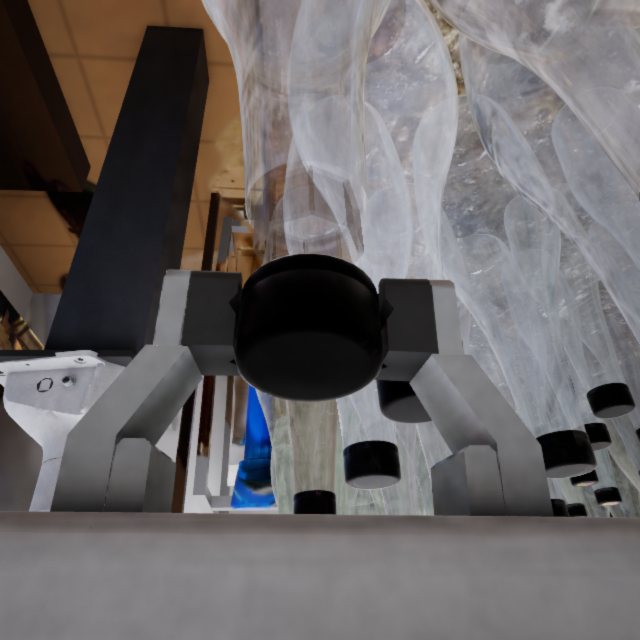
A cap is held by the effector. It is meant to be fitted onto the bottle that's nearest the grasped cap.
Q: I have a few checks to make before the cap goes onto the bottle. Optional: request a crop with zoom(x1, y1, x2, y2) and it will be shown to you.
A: zoom(160, 150, 470, 460)
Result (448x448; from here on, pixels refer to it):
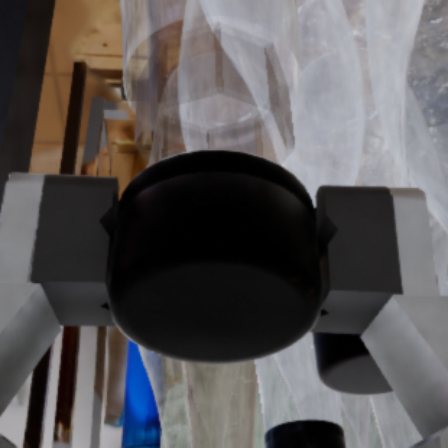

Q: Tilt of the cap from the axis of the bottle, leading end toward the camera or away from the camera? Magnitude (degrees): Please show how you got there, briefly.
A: If it were straight, the cap would be seen about 54° from end-on
It's seen about 50° from end-on
Its back end leans 54 - 50 = 4° toward the camera, so its leading end points away from the camera
So: Away, 4°

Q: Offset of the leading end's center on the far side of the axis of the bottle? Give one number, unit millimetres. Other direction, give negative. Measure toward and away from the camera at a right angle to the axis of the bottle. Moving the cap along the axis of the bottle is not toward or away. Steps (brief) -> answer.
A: Leading end at (216, 218), bottle at (215, 145)
Gap along the axis ≈ 9.5 mm
Pushed straight on, it lands at (214, 171)
Its miss has a component of 25.4 px away from the camera
Scale that way ≈ 4.19 px/mm
Offset = 25.4 / 4.19 = 6.1 mm
So: 6.1

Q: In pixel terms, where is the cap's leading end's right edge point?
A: (314, 217)

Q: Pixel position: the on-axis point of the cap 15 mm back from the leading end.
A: (215, 300)

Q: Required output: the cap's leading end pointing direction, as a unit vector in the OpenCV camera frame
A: [-0.01, -0.79, 0.62]

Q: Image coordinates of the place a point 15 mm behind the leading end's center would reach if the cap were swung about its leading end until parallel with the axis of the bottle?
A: (218, 304)
